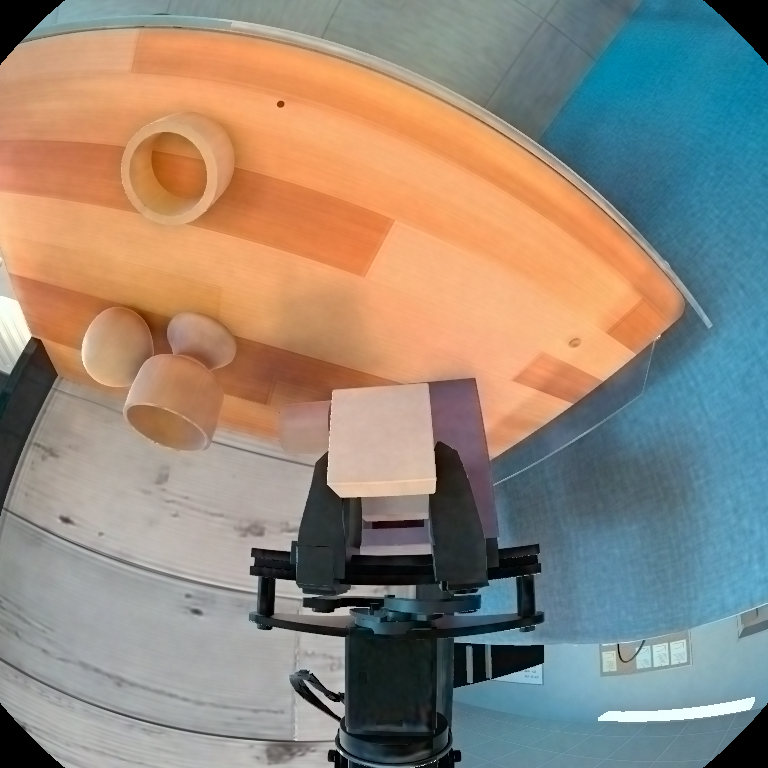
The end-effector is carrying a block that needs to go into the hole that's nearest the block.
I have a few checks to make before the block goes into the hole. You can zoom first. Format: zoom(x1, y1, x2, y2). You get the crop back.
zoom(270, 330, 510, 570)
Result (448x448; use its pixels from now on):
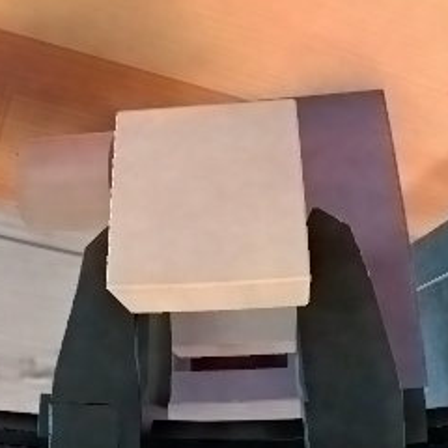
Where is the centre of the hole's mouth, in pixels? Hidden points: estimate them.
(229, 314)
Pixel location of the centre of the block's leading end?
(239, 294)
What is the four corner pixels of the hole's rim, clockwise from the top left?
(176, 264), (283, 258), (288, 367), (172, 371)
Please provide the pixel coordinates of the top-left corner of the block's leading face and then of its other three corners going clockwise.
(179, 238), (296, 231), (304, 352), (178, 358)
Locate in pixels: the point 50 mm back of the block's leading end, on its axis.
(213, 217)
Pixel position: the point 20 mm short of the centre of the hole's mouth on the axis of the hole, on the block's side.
(218, 288)
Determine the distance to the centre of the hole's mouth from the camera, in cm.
17.0 cm
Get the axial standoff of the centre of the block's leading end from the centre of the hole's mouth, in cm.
1.9 cm
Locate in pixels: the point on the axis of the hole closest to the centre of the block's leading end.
(218, 289)
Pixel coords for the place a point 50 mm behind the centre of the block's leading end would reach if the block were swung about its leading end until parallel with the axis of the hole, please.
(203, 190)
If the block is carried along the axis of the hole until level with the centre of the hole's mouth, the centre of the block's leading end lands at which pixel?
(248, 318)
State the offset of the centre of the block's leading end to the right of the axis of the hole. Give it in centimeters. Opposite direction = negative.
0.4
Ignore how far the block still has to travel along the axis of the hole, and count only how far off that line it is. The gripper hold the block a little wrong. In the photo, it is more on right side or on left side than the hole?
Right side
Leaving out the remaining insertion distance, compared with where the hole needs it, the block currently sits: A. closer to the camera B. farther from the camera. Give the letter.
A
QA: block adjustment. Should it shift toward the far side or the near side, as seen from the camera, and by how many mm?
Far side, 3 mm
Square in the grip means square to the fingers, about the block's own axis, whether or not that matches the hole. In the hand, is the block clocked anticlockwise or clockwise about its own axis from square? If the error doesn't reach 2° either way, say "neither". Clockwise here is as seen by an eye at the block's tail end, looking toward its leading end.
neither
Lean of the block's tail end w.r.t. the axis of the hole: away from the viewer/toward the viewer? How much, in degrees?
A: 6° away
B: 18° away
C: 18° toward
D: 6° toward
D
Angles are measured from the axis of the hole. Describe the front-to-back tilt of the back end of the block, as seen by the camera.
Leaning toward the camera
